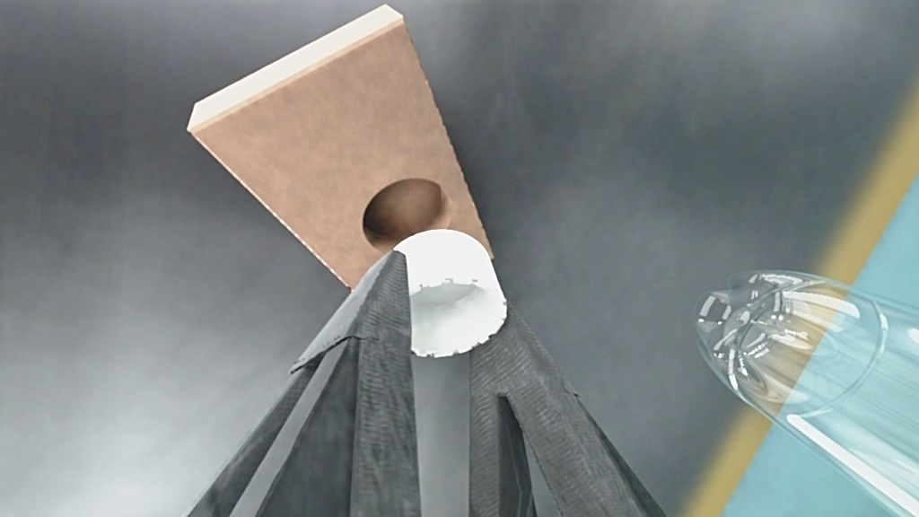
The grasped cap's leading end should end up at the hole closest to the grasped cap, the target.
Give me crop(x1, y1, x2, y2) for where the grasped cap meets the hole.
crop(240, 110, 530, 400)
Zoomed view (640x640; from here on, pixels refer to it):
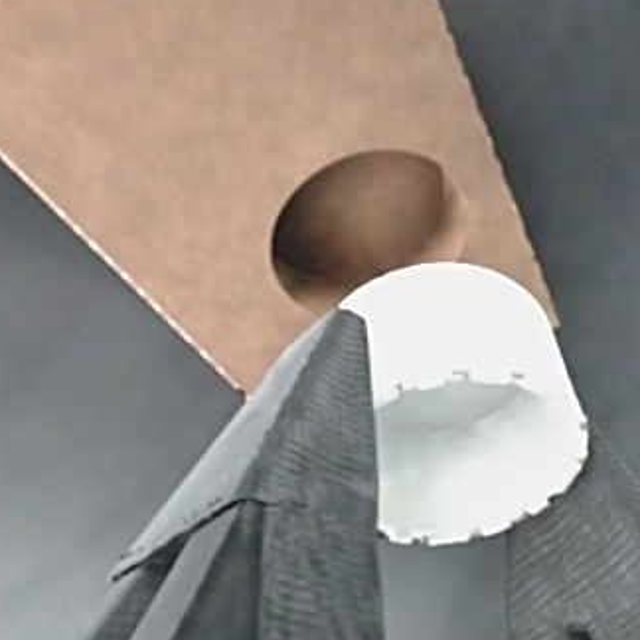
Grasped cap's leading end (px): (433, 351)
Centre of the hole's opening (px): (373, 241)
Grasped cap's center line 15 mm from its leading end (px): (450, 444)
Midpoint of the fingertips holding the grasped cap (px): (456, 370)
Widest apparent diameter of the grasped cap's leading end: 233 px
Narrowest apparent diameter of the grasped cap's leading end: 164 px
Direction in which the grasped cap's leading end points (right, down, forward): [-0.17, -0.68, 0.71]
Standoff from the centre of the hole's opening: 27.2 mm
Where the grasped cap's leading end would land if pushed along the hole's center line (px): (372, 230)
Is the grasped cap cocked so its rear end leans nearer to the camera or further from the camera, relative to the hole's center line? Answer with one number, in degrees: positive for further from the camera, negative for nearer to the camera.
-4
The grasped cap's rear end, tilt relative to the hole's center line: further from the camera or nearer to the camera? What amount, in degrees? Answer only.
Nearer, 4°
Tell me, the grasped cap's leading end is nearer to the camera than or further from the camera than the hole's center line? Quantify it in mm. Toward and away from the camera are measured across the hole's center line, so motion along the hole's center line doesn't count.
Nearer, 1.9 mm
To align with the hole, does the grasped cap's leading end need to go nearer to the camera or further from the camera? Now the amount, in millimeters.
Further, 1.9 mm
